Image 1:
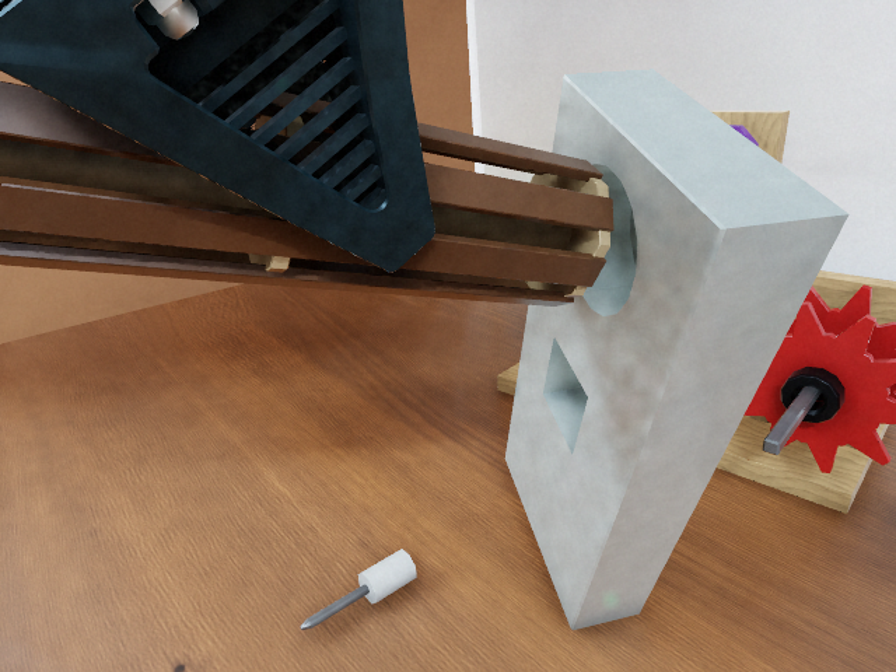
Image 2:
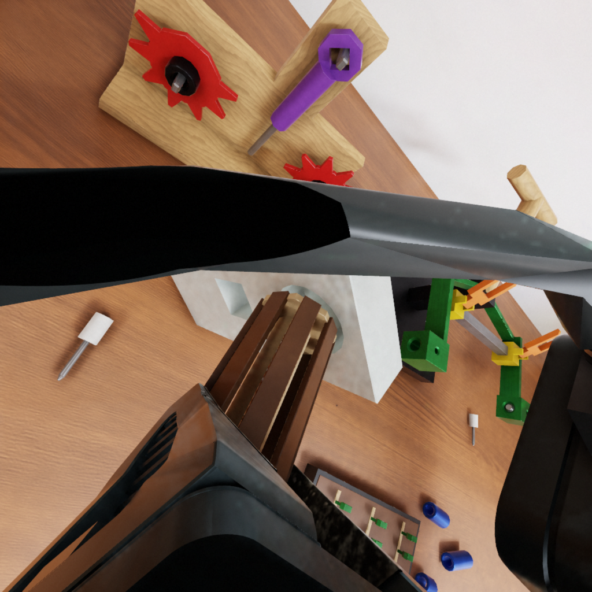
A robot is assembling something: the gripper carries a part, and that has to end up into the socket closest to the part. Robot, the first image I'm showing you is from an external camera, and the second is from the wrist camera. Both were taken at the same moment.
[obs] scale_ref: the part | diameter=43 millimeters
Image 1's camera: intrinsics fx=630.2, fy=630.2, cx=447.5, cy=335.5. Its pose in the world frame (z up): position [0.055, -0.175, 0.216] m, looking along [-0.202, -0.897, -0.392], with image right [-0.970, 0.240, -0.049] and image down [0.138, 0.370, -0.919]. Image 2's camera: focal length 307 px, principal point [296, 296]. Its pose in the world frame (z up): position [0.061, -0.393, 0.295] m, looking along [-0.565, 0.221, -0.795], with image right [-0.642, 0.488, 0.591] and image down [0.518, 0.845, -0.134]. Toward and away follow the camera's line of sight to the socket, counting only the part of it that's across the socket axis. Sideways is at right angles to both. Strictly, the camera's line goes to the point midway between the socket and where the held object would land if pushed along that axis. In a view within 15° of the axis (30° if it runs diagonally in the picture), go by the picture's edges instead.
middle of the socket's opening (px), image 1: [598, 241]
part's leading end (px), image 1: [562, 233]
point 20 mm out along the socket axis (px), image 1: [535, 249]
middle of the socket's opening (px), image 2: [308, 320]
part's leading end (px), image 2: [295, 323]
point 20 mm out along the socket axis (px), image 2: [283, 343]
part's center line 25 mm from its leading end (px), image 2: [277, 362]
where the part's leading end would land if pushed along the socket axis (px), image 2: [307, 313]
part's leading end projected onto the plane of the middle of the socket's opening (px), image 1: [592, 230]

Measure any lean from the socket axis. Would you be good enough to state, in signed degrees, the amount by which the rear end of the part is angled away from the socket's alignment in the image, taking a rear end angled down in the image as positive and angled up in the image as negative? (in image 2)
+17.3°

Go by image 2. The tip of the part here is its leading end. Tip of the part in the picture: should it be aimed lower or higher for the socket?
lower

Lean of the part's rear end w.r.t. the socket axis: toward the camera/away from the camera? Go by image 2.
toward

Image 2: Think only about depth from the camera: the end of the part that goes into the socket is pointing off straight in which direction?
Away from the camera

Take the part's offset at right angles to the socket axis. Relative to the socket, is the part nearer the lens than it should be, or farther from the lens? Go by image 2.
Nearer

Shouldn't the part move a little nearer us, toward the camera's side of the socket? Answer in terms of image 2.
No

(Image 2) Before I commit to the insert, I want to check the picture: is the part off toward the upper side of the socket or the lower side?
It's off toward the upper side in the picture.

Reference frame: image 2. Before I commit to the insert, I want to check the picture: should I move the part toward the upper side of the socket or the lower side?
Move it toward the lower side in the picture.
